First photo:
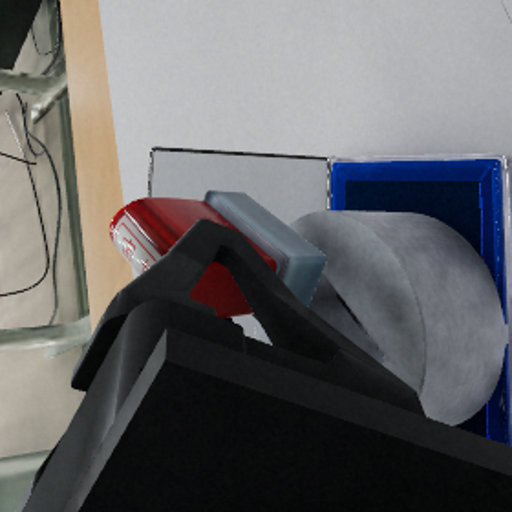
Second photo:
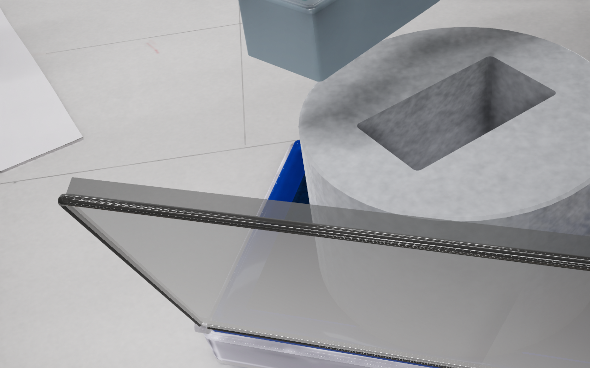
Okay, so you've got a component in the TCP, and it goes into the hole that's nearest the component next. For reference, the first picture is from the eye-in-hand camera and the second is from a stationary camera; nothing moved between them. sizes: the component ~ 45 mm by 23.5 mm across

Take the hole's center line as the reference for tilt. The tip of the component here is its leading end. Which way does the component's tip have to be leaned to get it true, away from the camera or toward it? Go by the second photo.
Away
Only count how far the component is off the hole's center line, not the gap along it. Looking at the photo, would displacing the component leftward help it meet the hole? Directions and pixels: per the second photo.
No
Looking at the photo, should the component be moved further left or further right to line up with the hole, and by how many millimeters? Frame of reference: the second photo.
Further right, 26 mm
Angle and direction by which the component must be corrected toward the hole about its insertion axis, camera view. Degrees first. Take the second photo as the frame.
14° clockwise
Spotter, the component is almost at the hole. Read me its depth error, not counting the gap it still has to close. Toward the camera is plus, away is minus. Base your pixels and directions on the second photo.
-2 mm
